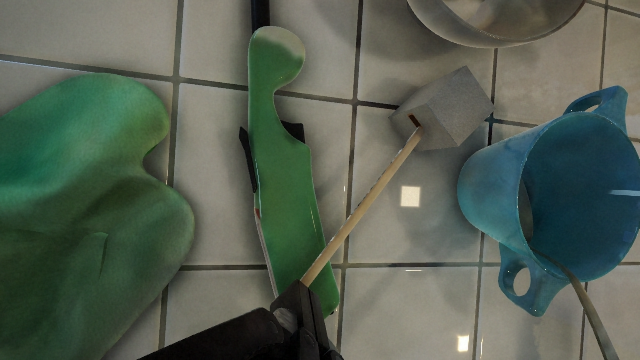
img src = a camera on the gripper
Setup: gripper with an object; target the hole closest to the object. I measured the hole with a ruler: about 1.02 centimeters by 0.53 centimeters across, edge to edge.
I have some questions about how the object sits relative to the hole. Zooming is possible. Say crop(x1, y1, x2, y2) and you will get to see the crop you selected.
crop(360, 90, 460, 190)
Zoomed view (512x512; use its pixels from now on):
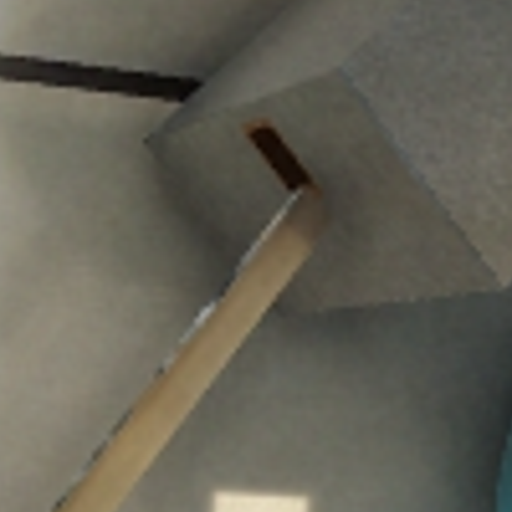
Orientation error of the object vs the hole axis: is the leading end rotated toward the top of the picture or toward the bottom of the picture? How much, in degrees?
Up, 8°
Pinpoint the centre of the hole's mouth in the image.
[281, 160]
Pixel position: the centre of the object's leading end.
[316, 203]
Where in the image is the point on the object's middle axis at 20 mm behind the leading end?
[224, 324]
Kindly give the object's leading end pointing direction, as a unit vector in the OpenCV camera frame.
[0.62, -0.75, 0.21]
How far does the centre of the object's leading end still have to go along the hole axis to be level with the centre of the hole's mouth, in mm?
1.1 mm
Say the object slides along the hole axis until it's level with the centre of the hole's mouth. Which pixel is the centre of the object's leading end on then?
[323, 197]
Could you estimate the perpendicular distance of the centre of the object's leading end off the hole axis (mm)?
6.7 mm
